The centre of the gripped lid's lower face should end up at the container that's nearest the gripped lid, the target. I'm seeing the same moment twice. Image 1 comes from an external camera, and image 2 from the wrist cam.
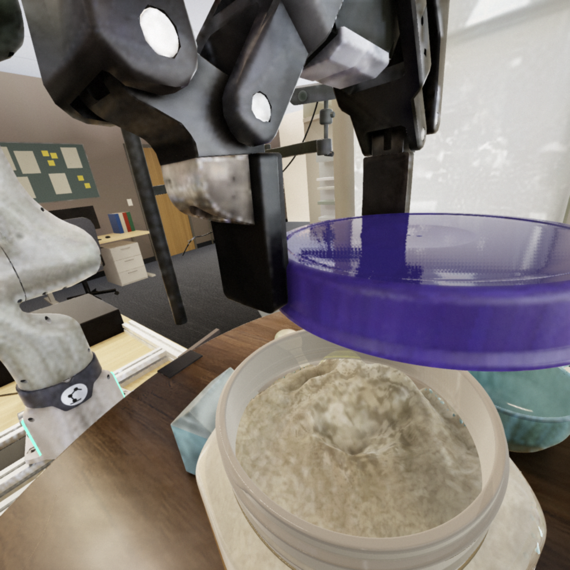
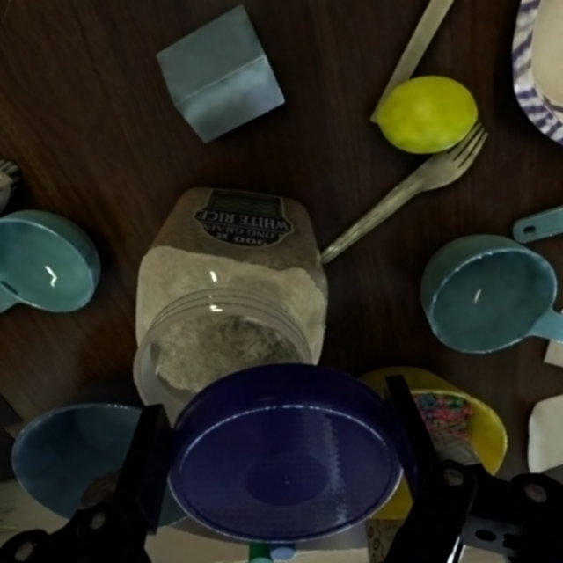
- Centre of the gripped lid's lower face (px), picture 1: (409,278)
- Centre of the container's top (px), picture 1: (345,386)
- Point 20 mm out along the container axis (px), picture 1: (345,336)
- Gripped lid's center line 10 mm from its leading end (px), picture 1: (412,249)
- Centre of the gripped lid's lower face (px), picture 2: (284,447)
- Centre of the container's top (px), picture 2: (224,384)
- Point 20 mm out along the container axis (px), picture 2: (220,416)
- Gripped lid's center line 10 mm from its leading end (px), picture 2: (285,468)
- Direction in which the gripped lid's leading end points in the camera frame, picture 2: [-0.04, -0.50, 0.86]
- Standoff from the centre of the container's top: 32.0 mm
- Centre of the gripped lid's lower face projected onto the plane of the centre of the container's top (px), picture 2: (281,392)
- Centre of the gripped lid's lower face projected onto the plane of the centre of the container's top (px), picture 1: (403,356)

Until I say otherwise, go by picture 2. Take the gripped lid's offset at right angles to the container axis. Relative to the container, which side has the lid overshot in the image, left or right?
Right

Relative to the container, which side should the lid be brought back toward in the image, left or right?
Left

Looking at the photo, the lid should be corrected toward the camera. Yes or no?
Yes

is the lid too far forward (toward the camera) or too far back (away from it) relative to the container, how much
too far back, 4.7 mm

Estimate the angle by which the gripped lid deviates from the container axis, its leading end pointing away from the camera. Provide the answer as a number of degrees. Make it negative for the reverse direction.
-1
